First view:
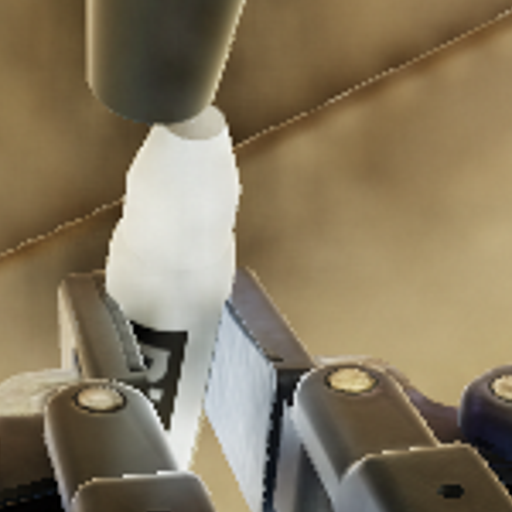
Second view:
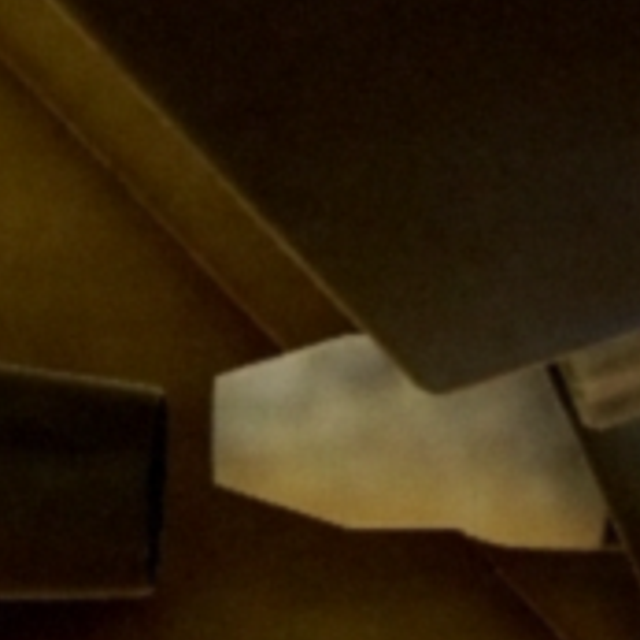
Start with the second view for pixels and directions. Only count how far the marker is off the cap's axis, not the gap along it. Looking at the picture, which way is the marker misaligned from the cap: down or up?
Up
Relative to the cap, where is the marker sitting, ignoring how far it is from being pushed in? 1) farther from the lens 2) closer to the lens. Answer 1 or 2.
1
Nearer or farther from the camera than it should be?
farther
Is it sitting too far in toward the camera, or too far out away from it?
Too far out away from it
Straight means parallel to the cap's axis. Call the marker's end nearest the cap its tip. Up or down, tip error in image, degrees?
Down 3°
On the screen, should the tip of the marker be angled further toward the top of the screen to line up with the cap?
Yes
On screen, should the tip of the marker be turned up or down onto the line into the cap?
up
